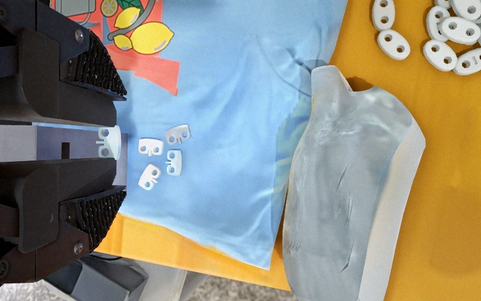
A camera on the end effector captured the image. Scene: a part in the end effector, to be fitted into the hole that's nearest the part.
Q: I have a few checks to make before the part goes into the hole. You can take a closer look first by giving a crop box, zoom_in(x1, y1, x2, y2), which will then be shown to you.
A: zoom_in(0, 70, 150, 220)
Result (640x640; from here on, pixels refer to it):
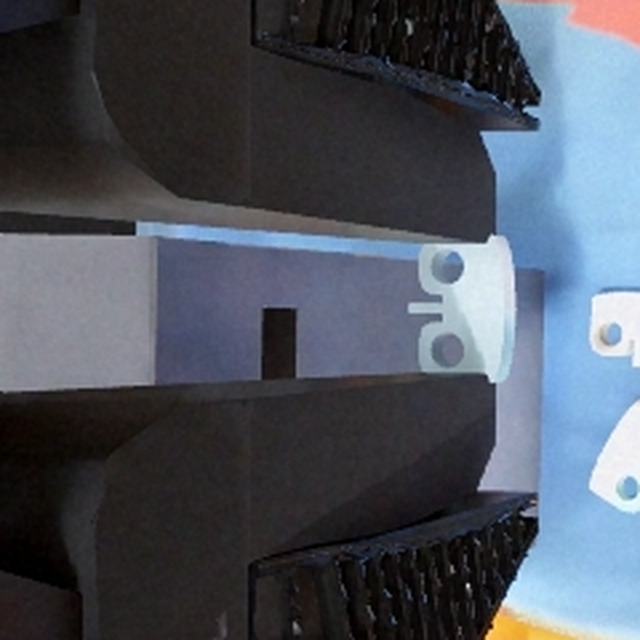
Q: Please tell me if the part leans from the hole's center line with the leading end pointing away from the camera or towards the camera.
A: Towards
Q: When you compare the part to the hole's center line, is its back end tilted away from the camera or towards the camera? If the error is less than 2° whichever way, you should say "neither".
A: Away
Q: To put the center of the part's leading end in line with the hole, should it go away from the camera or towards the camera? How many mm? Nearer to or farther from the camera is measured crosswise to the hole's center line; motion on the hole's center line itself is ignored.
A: Away, 7.7 mm
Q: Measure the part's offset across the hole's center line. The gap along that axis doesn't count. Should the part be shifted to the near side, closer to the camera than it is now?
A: No
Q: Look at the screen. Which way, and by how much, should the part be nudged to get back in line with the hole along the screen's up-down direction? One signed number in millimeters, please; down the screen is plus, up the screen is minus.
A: +10.9 mm
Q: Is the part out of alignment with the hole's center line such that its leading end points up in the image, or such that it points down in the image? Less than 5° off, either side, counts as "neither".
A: neither
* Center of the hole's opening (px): [278, 389]
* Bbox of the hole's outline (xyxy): [259, 307, 297, 472]
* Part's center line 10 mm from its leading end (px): [492, 308]
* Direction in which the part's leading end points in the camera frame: [-0.99, -0.01, 0.11]
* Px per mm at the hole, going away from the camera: 5.1
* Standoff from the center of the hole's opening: 24.9 mm
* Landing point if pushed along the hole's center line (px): [240, 304]
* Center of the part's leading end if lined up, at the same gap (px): [447, 395]
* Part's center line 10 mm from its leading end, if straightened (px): [487, 309]
